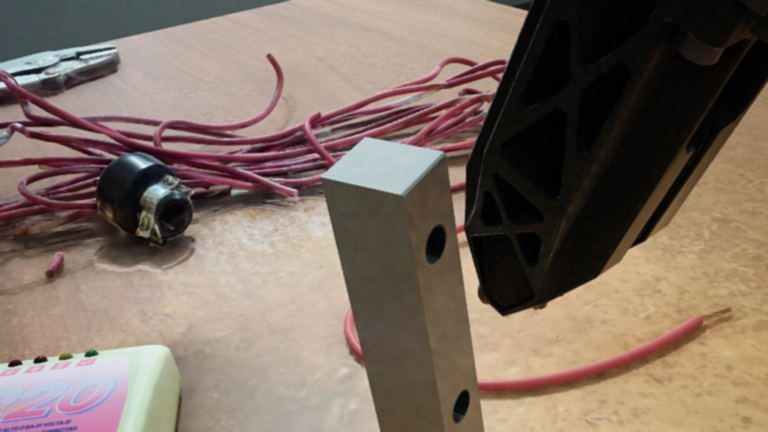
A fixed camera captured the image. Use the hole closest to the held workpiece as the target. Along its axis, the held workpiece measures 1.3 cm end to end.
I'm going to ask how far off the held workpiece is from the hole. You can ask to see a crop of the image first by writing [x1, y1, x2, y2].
[360, 170, 580, 390]
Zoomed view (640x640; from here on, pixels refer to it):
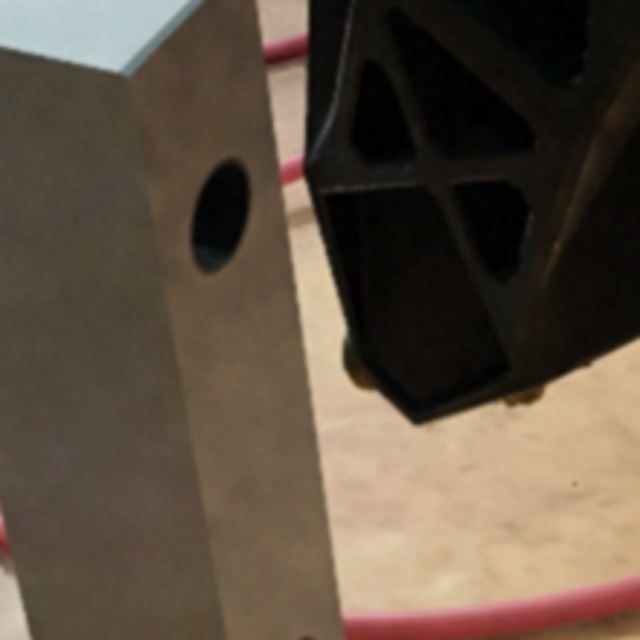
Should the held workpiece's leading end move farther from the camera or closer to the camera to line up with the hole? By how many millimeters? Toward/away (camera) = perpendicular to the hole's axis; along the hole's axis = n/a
0 mm
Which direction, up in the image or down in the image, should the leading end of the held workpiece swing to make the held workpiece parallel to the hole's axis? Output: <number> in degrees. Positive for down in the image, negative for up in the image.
-1.7
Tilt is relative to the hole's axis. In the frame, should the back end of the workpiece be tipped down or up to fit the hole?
down
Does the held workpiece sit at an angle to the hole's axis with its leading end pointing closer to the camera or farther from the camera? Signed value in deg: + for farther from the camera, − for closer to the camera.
1.6
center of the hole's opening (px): (221, 216)
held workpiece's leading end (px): (352, 343)
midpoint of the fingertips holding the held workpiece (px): (429, 376)
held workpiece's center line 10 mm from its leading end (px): (491, 376)
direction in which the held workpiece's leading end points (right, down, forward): [-0.82, -0.17, 0.55]
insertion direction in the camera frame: [-0.83, -0.20, 0.52]
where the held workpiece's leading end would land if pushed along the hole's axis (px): (198, 301)
